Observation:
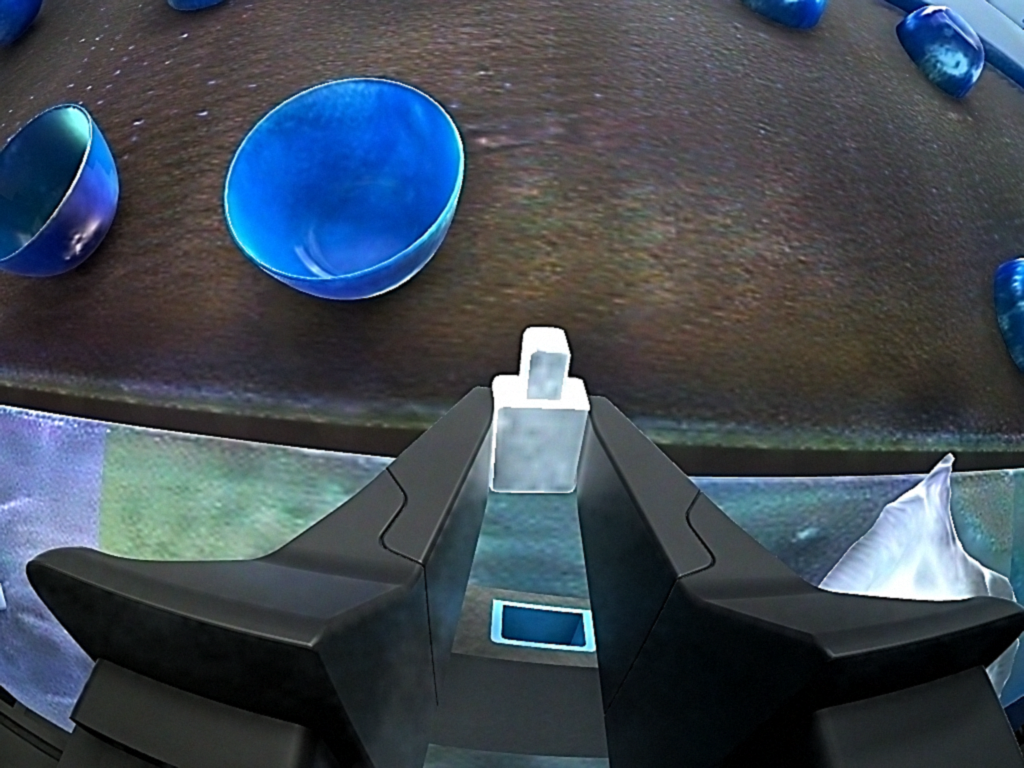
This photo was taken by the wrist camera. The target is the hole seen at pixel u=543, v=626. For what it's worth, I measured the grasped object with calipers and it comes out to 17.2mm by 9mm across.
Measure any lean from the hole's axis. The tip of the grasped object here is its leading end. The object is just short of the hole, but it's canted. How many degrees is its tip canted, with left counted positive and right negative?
-3°

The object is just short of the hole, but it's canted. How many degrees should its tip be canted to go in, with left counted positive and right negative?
+3°

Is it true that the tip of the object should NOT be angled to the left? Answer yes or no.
no

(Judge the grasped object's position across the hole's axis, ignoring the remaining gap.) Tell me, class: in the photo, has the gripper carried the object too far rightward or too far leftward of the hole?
It has carried it too far leftward.

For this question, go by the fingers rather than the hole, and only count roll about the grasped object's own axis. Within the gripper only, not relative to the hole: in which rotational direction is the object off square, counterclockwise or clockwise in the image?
Counterclockwise

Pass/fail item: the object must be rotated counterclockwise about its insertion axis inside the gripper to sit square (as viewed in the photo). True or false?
False

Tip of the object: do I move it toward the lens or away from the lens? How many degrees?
Toward the lens, 11°

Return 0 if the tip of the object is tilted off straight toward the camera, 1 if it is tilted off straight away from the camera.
1

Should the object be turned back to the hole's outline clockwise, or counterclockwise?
clockwise

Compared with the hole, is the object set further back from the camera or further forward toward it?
Further back

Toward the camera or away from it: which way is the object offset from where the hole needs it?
Away
